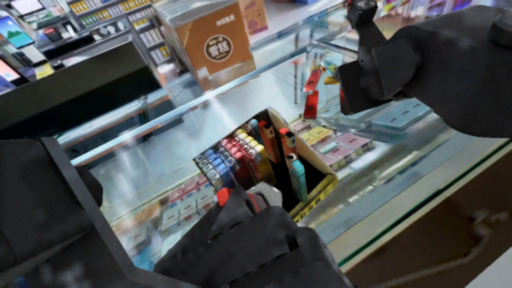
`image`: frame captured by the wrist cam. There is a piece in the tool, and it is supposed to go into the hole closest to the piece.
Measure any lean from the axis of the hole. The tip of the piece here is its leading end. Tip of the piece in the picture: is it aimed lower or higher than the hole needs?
lower
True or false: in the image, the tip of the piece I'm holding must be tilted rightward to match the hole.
False
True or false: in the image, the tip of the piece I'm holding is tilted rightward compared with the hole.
True
